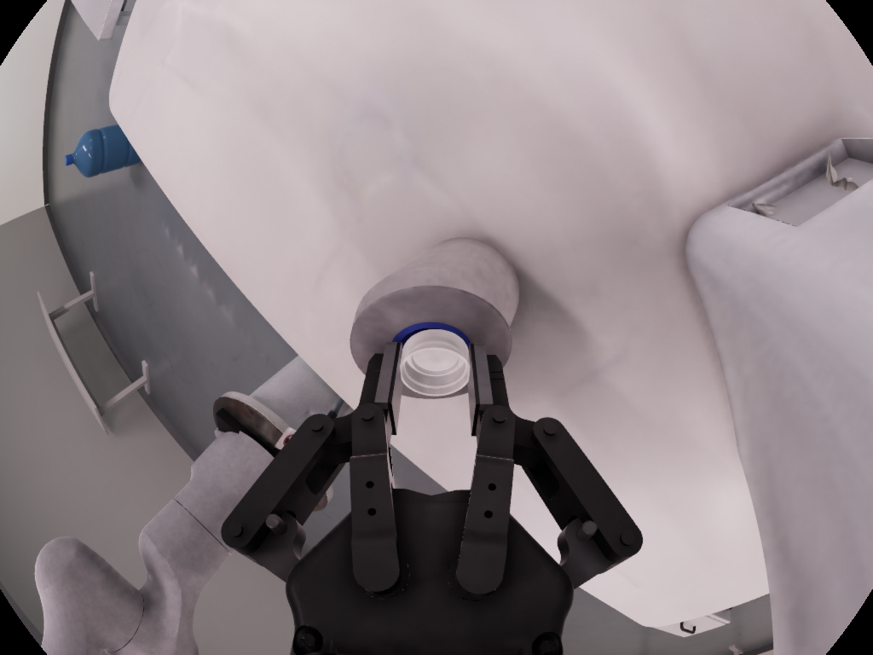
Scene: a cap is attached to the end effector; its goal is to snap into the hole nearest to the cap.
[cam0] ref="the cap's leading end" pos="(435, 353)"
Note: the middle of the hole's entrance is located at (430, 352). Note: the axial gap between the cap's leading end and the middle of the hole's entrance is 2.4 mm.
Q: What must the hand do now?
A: Swing the cap's tail end 3 degrees away from the viewer, pivoting on its leading end. Shift the cap 2.2 mm to the left and 2.0 mm away from the viewer. Then push it straight in.
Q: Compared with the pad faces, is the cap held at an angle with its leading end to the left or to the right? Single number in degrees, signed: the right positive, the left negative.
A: 0
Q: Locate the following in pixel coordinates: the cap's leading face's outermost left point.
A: (402, 353)
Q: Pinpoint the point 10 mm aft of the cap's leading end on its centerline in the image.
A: (435, 368)
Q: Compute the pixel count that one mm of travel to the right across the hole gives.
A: 2.1
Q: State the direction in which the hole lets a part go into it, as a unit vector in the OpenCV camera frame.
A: [-0.01, -0.68, 0.73]
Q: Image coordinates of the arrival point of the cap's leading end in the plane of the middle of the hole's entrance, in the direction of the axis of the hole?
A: (435, 349)
